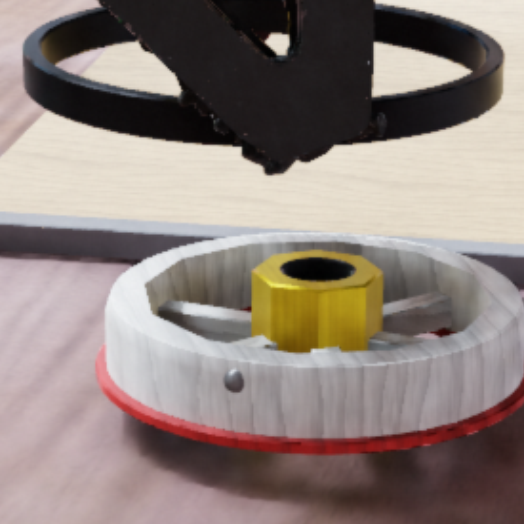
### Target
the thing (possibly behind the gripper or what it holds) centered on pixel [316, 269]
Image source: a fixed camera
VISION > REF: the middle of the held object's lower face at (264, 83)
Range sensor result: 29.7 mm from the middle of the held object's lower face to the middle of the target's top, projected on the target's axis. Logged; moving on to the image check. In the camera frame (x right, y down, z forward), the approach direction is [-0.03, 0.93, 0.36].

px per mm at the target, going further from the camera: 2.0
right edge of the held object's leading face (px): (502, 88)
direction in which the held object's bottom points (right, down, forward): [-0.03, 0.93, 0.36]
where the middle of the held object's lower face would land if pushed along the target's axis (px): (263, 270)
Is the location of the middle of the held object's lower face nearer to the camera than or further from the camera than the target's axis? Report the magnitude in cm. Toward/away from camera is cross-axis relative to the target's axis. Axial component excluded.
nearer, 0.1 cm
